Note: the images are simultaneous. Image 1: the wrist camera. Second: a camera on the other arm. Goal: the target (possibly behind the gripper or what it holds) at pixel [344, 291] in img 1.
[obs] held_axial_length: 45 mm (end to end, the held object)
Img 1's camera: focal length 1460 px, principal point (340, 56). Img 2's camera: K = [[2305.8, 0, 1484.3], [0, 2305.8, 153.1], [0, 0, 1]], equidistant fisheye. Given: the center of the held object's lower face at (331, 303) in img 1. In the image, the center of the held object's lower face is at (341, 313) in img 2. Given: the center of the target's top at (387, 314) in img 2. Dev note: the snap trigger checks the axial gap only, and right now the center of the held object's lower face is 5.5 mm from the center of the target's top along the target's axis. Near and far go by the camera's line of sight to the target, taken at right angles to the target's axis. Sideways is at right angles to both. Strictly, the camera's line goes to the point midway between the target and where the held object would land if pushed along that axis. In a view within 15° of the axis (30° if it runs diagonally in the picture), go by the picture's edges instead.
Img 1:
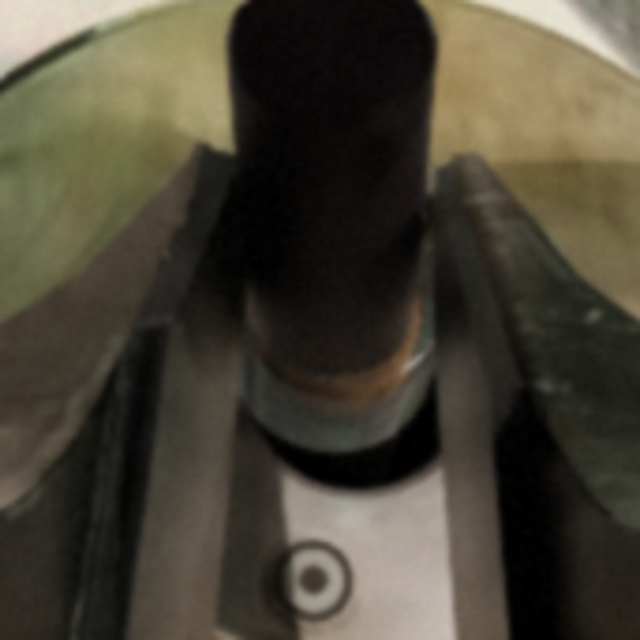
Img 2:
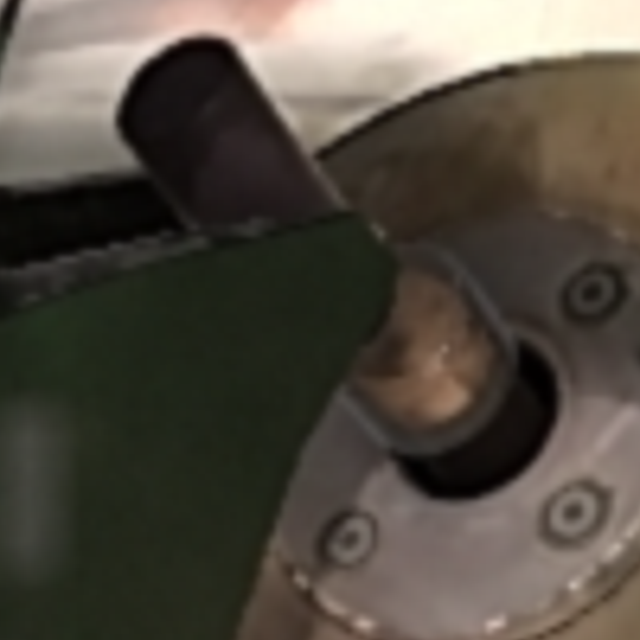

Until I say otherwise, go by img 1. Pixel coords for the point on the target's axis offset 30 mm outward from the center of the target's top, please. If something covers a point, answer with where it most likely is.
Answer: (374, 147)

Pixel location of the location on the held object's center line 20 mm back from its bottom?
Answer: (331, 200)

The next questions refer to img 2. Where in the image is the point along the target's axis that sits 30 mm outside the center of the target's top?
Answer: (286, 184)

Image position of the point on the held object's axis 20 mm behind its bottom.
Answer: (269, 217)

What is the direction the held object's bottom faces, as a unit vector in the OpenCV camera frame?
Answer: [0.12, 0.64, 0.76]

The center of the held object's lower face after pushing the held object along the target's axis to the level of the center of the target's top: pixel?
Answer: (359, 335)

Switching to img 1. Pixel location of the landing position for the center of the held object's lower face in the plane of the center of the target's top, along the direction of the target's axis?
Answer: (327, 326)

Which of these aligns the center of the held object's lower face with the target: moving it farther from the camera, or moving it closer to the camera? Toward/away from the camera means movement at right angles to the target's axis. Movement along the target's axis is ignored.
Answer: farther

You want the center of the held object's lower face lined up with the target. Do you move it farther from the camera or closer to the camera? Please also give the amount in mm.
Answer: 5 mm farther

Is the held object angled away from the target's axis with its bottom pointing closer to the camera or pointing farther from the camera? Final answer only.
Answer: closer

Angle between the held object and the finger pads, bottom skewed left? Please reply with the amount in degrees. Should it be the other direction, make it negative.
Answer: 0

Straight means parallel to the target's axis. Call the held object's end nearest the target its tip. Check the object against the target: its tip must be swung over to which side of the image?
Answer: Left

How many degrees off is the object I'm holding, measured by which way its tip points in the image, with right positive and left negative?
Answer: 5°

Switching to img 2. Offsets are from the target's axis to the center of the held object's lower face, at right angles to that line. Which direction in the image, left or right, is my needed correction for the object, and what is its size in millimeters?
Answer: Right, 5 mm

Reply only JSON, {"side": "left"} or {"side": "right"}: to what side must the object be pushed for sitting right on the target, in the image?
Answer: {"side": "right"}
